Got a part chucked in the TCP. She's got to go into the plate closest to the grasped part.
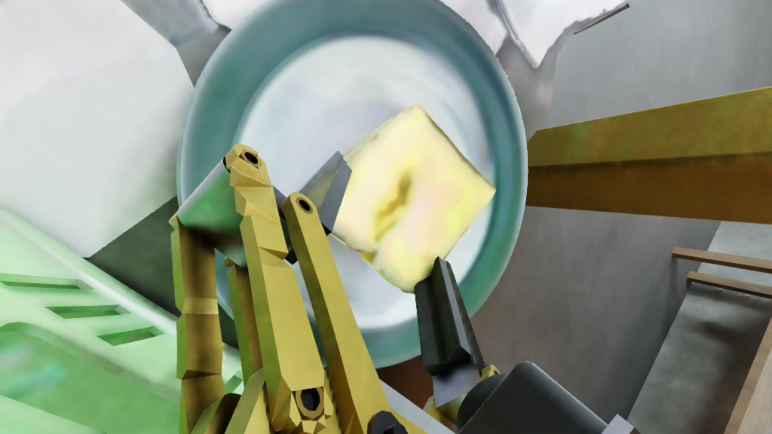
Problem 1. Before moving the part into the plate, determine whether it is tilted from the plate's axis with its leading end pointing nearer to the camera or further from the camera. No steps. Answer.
Further
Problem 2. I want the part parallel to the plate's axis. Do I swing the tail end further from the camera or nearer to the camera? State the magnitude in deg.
2.4 degrees further
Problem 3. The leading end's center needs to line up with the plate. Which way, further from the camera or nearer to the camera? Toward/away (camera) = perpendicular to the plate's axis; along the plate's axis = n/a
Further
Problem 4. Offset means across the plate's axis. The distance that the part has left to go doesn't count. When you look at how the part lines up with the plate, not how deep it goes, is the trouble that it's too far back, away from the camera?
No
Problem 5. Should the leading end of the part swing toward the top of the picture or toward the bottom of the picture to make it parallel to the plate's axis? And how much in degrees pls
0.5 degrees down
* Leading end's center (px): [397, 199]
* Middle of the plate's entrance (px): [405, 199]
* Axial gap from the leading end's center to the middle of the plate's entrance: 0.0234 m
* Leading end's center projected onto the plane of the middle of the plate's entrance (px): [382, 197]
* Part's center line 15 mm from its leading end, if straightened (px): [409, 200]
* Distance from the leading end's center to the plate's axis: 0.0181 m
